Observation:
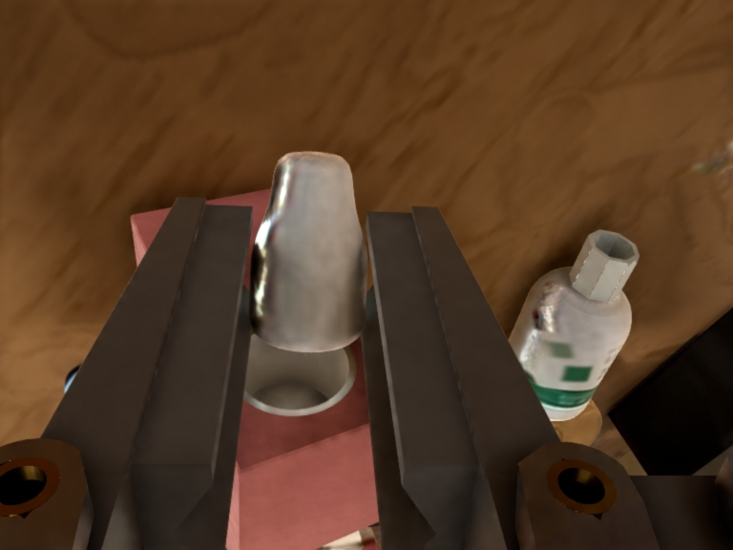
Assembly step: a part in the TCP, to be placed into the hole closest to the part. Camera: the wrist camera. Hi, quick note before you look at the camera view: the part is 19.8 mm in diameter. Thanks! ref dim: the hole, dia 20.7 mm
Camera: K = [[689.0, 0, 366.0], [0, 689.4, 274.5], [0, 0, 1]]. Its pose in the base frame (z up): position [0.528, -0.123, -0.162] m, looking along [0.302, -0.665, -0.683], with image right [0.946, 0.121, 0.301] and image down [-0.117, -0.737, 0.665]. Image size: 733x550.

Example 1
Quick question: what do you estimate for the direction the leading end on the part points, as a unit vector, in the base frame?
[-0.09, -0.92, 0.37]
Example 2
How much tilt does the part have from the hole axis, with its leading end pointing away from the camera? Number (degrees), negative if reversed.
-22.3
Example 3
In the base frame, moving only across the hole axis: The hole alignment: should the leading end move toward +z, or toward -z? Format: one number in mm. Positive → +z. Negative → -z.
-2
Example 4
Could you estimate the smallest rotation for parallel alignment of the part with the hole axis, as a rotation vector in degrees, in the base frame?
[22, 0, 5]
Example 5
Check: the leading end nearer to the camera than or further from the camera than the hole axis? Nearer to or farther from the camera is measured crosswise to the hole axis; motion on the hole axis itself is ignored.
nearer
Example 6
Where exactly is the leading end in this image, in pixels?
(306, 331)
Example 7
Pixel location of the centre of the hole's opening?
(292, 364)
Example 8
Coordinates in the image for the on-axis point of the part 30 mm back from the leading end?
(317, 156)
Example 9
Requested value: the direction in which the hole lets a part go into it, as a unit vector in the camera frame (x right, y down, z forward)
[-0.12, 0.74, 0.66]
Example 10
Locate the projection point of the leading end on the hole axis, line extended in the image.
(295, 324)
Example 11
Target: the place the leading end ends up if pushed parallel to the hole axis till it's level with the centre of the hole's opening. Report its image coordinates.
(303, 370)
